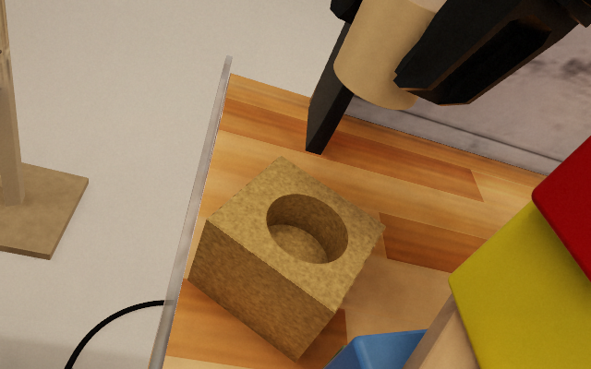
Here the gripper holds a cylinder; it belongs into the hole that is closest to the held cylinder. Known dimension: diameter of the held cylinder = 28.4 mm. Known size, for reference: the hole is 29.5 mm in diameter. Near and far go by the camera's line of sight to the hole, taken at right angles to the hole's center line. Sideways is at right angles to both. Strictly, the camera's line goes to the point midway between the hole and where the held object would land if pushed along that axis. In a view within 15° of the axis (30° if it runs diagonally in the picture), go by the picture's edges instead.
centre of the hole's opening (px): [308, 226]
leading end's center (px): [374, 82]
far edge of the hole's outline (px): [321, 201]
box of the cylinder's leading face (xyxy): [333, 56, 414, 110]
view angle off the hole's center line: 45 degrees
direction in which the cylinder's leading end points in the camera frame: [-0.34, 0.68, 0.65]
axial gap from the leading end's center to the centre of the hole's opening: 44.5 mm
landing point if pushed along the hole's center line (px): [322, 178]
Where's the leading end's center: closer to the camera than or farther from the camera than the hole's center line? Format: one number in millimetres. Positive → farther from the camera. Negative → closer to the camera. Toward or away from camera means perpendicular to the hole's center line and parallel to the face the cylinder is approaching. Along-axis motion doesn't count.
26.3
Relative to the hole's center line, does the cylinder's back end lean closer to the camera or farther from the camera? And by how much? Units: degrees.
1 degree farther
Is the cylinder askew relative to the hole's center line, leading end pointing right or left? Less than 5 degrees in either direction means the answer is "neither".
neither
